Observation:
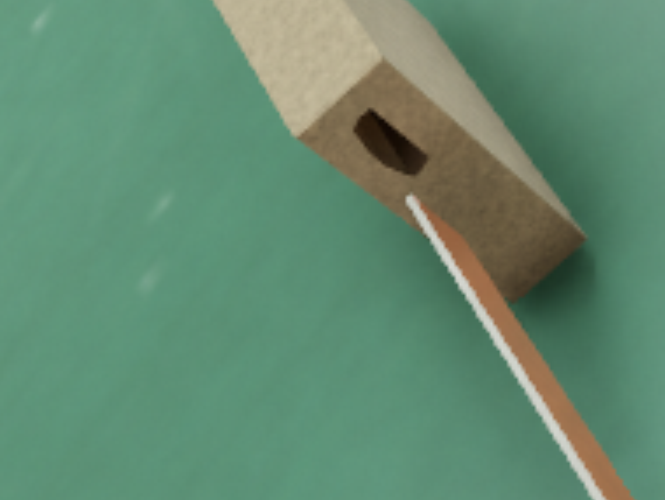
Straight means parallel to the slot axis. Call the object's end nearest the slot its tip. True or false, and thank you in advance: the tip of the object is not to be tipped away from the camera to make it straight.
True
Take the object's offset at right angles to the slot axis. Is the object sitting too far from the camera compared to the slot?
Yes
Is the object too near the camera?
No
